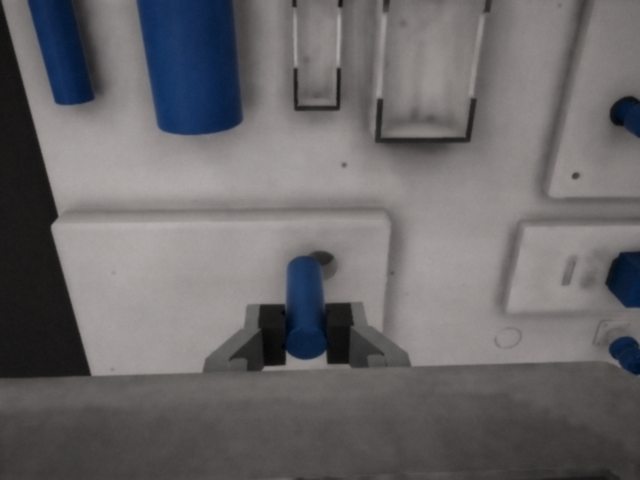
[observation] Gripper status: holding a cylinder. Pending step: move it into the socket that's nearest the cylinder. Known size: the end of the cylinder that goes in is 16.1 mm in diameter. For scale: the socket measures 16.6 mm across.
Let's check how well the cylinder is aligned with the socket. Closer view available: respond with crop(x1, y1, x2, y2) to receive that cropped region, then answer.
crop(230, 210, 400, 380)
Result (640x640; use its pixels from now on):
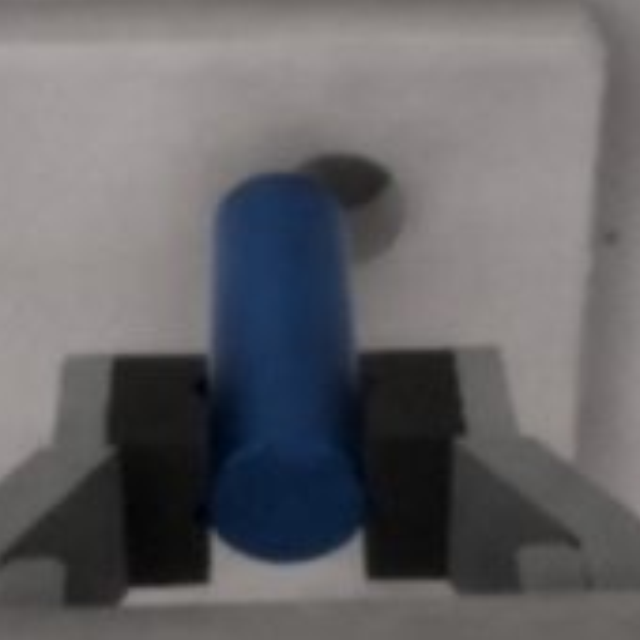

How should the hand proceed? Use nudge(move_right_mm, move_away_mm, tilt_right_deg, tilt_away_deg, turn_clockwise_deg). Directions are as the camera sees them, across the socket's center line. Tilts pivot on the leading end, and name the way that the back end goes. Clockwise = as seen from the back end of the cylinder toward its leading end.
nudge(7.1, 3.8, 0, -1, 0)

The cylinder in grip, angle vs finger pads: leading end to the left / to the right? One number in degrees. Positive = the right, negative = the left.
0

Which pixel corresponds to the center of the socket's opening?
(337, 212)

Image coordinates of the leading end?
(279, 227)

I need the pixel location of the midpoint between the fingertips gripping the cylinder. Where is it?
(283, 396)

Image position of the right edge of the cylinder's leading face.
(346, 223)

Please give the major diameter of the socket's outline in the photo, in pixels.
135 px

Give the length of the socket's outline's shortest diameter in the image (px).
114 px

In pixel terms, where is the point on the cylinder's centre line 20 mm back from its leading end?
(282, 327)

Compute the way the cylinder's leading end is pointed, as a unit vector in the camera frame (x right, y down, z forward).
[-0.05, -0.50, 0.86]

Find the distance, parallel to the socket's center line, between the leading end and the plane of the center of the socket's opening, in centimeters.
0.86 cm

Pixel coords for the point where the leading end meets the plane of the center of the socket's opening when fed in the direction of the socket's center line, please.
(278, 189)

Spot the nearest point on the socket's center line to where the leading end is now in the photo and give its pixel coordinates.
(340, 250)
